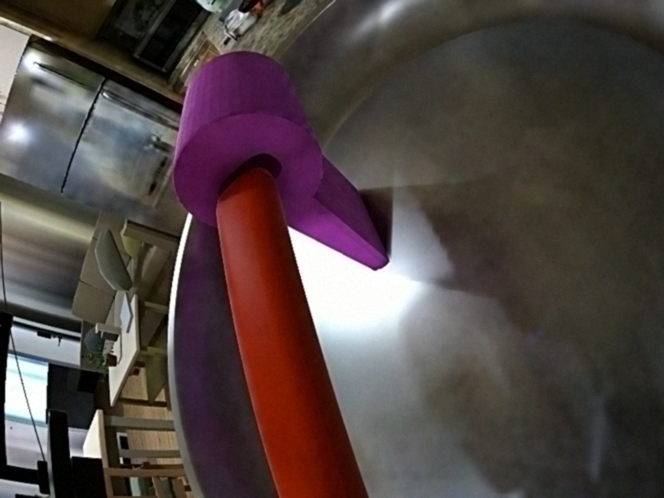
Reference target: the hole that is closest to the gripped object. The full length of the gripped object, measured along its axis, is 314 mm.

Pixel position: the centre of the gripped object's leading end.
(242, 182)

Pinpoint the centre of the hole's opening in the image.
(249, 180)

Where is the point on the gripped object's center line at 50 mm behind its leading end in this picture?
(288, 384)

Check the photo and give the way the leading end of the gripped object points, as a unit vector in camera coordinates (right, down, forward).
[-0.30, -0.79, 0.54]

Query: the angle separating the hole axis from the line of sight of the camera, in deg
40.3 degrees

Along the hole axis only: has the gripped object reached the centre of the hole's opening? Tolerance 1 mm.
Yes

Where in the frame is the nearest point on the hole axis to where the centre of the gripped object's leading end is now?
(249, 181)

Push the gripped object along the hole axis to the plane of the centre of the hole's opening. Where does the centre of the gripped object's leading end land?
(242, 180)

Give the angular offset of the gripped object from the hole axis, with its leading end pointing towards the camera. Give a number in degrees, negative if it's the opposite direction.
1.8

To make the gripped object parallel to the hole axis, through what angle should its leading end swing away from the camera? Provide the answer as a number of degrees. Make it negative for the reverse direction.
1.8

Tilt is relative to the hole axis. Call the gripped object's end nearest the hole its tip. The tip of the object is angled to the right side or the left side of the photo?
It is angled to the left side.

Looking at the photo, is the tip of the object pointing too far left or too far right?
It's pointing too far left.

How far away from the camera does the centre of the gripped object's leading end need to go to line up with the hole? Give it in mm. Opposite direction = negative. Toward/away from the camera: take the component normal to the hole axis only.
0
